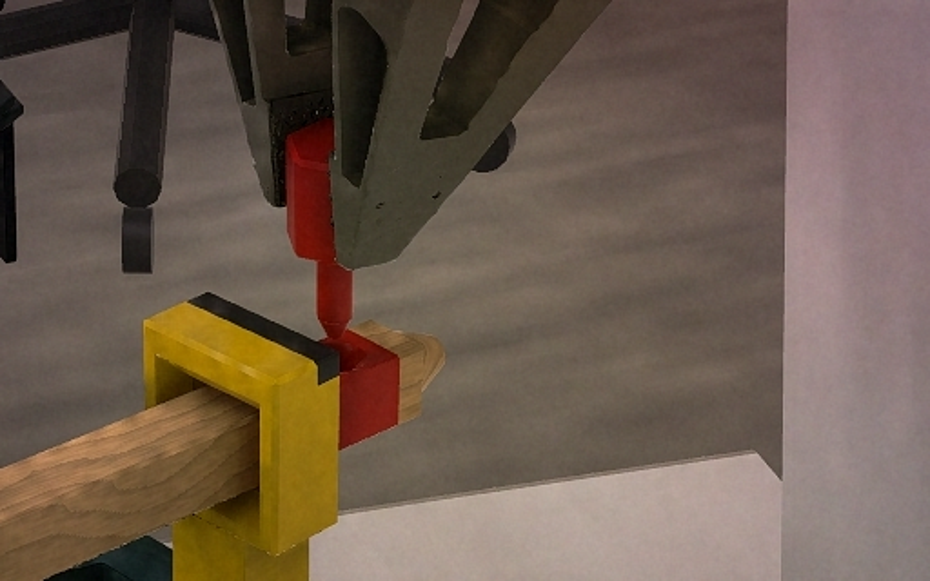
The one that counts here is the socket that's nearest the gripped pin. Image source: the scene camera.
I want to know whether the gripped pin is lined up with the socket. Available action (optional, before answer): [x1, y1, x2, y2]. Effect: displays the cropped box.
[210, 220, 430, 440]
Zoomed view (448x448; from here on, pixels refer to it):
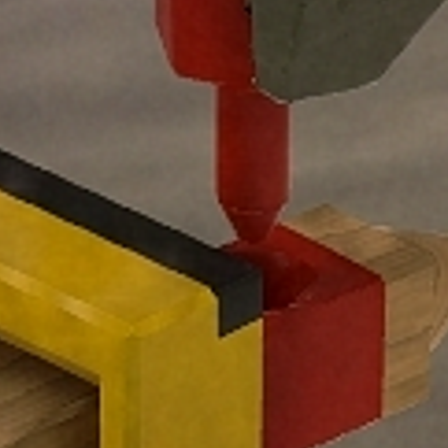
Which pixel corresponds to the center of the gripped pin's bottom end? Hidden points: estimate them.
[252, 235]
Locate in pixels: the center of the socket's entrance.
[251, 280]
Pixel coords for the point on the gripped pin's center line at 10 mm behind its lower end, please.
[253, 148]
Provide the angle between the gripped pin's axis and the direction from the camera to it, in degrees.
54
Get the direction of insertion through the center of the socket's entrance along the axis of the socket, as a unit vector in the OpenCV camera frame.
[-0.03, 0.89, 0.45]
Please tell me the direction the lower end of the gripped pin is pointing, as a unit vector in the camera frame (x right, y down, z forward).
[-0.02, 0.82, 0.57]
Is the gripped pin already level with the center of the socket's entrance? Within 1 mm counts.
no
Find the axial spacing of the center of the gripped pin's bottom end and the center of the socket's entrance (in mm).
6.3
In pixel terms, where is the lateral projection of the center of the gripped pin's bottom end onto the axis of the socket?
[252, 221]
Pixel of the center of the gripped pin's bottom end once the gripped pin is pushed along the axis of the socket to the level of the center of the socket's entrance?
[252, 294]
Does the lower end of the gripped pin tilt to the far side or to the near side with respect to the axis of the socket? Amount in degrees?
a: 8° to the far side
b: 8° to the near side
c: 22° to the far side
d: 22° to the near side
a
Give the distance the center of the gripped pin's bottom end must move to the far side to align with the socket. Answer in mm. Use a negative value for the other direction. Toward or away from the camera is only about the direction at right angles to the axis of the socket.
2.8
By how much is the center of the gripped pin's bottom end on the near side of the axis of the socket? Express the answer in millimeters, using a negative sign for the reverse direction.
2.8
